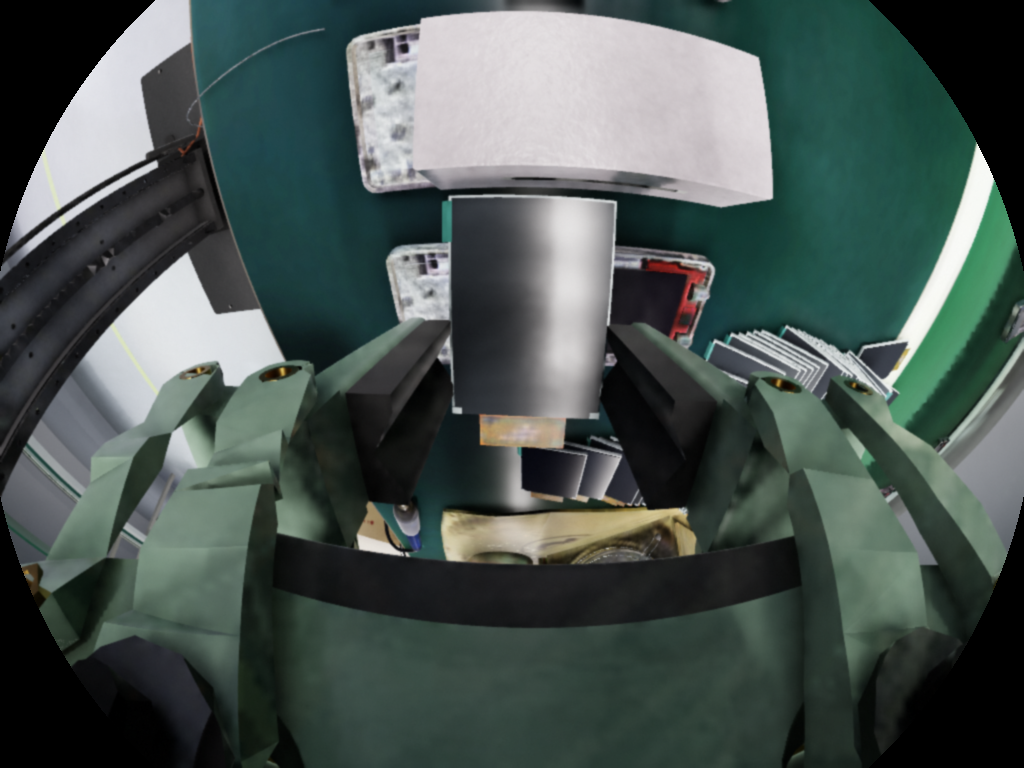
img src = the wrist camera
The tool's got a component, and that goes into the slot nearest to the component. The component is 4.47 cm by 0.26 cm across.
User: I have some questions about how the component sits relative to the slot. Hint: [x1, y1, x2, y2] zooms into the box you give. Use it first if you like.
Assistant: [270, 30, 740, 500]
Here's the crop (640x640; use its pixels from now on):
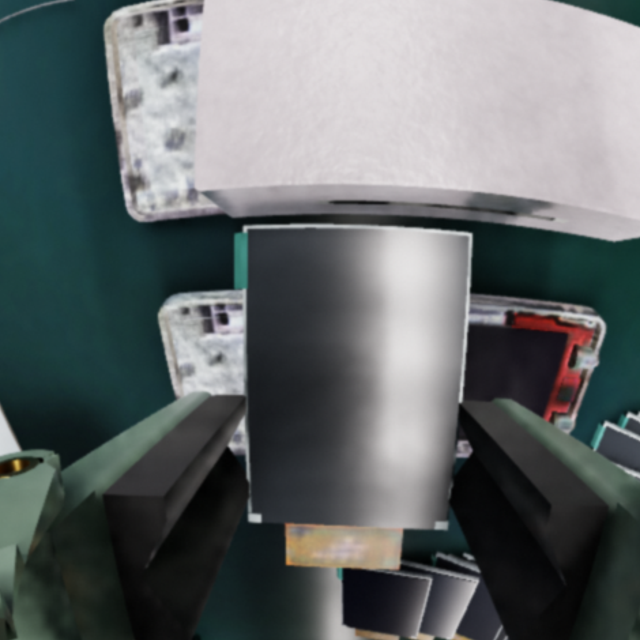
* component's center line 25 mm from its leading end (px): (350, 354)
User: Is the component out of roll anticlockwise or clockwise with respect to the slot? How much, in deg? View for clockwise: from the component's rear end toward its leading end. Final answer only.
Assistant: 2 degrees anticlockwise
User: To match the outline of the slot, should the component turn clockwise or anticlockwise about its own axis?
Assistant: clockwise
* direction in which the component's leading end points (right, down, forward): [0.01, -0.93, -0.36]
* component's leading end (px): (352, 224)
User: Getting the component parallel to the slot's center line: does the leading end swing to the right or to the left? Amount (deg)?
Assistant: 1 degree left
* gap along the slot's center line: 5 mm
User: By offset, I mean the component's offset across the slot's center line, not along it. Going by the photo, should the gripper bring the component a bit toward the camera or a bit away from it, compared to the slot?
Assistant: A bit away from the camera, 4 mm.
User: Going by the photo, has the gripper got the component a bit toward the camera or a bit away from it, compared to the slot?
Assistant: A bit toward the camera, 4 mm.
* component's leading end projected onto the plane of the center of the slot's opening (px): (352, 200)
